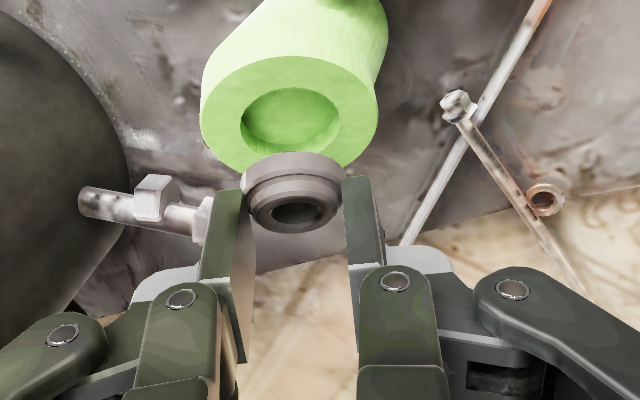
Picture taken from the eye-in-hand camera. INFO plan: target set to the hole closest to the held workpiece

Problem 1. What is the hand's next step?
Tilt the held workpiece's back end 7.9° nearer to the camera, pivoting on its leading end. Then guide it straight in.
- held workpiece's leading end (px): (293, 179)
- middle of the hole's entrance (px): (290, 126)
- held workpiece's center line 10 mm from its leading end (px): (295, 215)
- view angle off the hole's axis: 44.8°
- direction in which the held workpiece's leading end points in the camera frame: [-0.07, -0.86, 0.50]
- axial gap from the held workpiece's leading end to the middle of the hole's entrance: 17.4 mm
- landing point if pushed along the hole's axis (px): (289, 127)
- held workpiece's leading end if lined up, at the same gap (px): (293, 177)
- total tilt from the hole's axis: 7.9°
